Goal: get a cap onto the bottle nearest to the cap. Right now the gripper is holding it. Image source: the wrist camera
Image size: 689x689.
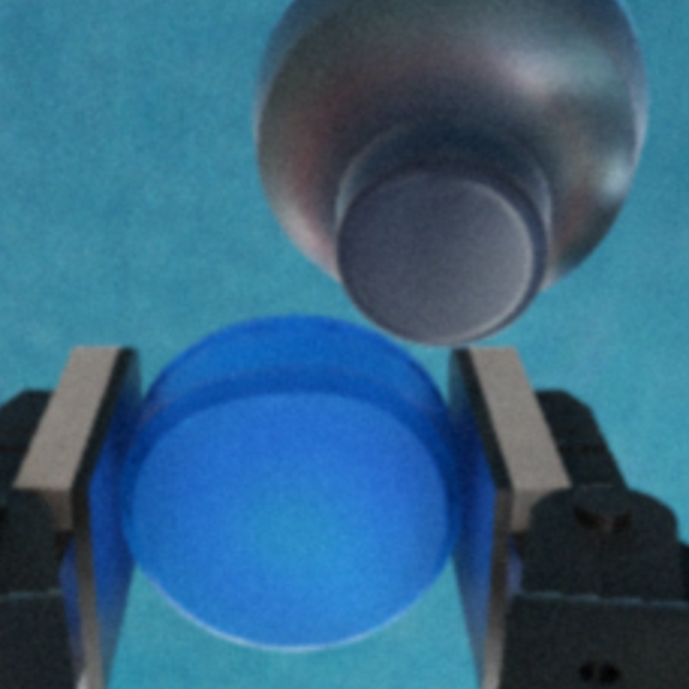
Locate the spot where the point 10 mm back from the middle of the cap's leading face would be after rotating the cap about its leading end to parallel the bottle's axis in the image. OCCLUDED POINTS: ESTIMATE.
x=281, y=511

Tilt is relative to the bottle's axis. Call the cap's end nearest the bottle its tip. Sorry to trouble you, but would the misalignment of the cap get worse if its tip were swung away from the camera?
Yes

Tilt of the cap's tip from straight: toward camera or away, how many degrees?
Away, 10°

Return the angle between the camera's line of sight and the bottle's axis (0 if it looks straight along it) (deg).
28

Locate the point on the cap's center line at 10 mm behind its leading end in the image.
x=293, y=498

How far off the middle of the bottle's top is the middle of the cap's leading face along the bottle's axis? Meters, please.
0.0389 m

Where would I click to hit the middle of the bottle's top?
x=440, y=262

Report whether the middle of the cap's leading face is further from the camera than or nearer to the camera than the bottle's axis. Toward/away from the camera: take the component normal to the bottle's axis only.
Further

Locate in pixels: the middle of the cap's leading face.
x=293, y=453

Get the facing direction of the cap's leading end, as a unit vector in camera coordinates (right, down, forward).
[-0.01, -0.31, 0.95]

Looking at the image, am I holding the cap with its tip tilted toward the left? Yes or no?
Yes

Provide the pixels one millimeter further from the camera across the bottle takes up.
6.9

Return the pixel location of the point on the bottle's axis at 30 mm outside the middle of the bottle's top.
x=433, y=391
